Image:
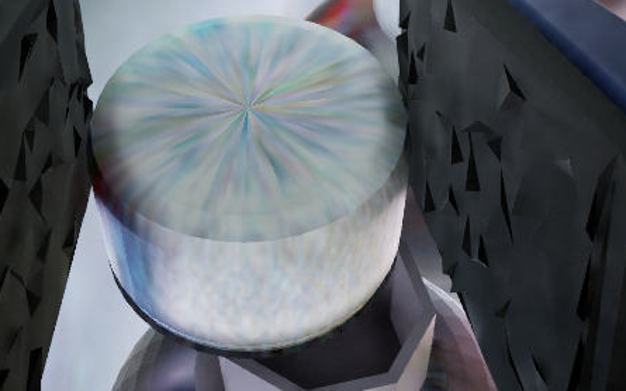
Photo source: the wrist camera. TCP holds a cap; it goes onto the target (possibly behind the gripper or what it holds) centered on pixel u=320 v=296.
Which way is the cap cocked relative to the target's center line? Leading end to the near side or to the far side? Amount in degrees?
1° to the far side
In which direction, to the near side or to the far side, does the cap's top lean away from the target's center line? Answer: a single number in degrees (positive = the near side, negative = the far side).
+1
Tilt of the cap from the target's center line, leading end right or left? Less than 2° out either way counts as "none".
none
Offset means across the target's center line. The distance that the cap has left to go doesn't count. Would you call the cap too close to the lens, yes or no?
No
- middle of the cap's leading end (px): (252, 225)
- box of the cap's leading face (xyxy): [107, 120, 398, 358]
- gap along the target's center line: 12 mm
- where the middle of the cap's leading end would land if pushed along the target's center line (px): (256, 287)
